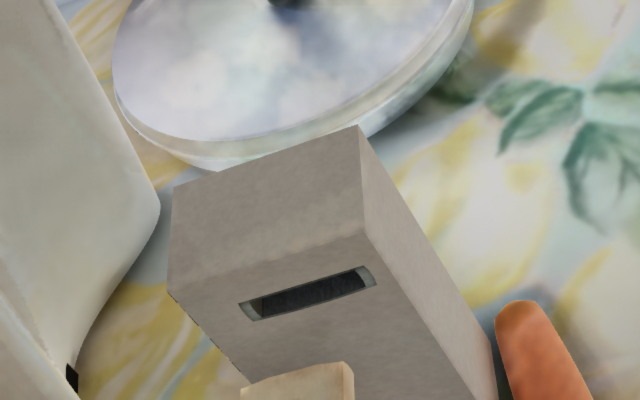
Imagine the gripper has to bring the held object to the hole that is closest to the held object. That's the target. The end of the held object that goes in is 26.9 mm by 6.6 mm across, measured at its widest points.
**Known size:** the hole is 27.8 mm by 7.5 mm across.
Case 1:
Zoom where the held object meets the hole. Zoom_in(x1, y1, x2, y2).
zoom_in(130, 120, 410, 400)
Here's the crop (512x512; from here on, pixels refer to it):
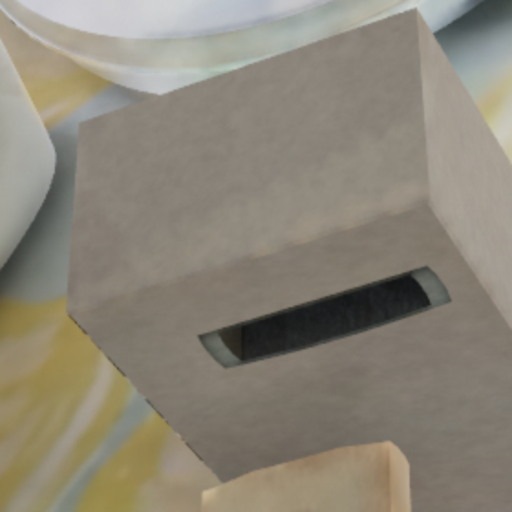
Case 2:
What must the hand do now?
Shift the held object 3.1 mm right and 3.9 mm toward the camera. Then slide it straight in.
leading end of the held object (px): (303, 469)
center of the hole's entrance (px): (325, 320)
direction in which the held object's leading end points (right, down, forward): [0.00, -0.72, 0.69]
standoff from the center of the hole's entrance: 20.1 mm
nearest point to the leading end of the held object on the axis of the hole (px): (328, 450)
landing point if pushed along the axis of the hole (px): (301, 339)
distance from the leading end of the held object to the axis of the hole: 5.0 mm
